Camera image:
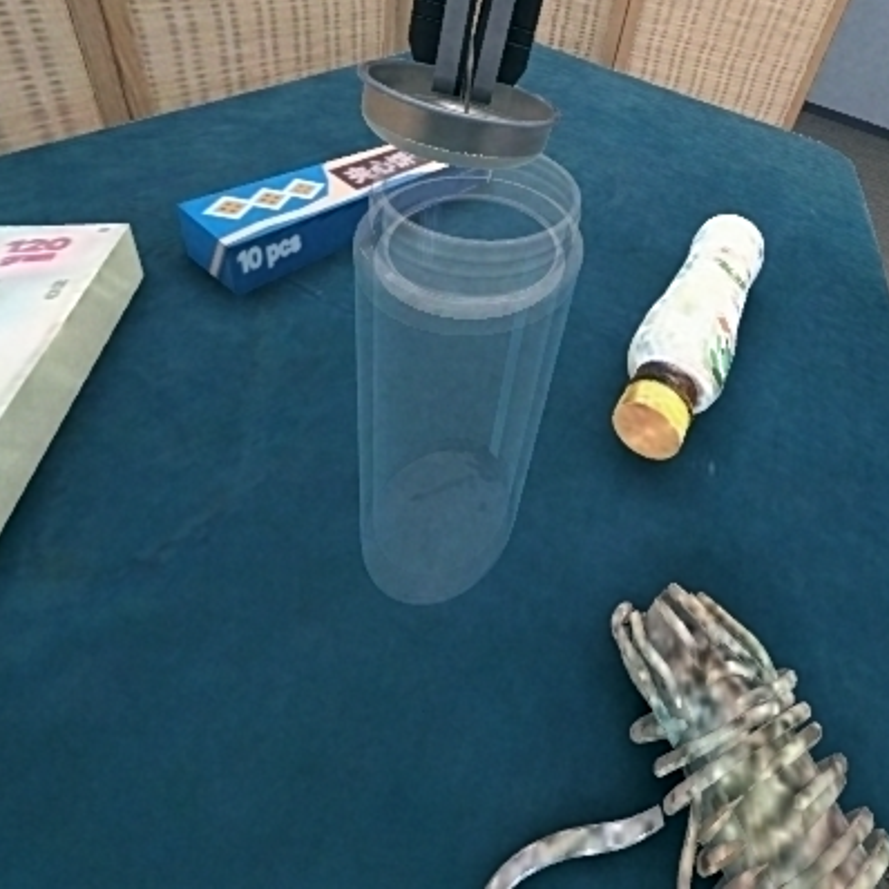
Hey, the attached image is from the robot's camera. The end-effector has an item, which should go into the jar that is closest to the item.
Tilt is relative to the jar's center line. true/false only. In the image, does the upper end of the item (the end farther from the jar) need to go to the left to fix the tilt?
true
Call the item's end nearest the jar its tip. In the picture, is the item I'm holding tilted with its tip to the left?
Yes
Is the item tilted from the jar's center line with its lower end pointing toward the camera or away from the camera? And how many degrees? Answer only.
toward, 10 degrees
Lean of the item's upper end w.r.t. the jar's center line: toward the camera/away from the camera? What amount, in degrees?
away, 10 degrees
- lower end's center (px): [456, 141]
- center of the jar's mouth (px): [484, 182]
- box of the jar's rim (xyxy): [383, 139, 573, 238]
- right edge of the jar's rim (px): [573, 190]
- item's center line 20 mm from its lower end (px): [471, 71]
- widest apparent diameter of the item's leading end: 168 px
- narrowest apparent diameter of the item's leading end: 50 px
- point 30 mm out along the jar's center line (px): [496, 88]
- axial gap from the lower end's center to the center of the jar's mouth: 12.6 mm
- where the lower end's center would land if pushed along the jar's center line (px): [453, 179]
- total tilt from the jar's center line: 11 degrees
